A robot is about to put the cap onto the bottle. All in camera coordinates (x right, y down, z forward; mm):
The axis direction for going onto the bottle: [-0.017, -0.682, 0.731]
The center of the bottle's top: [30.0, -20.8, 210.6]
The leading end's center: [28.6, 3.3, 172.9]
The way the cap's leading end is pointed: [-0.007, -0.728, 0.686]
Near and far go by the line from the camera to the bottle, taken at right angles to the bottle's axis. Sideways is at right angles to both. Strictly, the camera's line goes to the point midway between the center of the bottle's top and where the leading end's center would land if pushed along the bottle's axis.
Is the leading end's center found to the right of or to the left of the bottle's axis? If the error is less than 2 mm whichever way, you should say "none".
none
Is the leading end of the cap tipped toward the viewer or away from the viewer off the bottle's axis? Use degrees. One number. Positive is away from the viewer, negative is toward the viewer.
-3
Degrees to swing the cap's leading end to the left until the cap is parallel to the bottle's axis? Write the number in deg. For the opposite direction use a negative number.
1
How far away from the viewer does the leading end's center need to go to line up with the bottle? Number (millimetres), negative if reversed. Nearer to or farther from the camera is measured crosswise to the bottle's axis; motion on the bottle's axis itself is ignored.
8.4
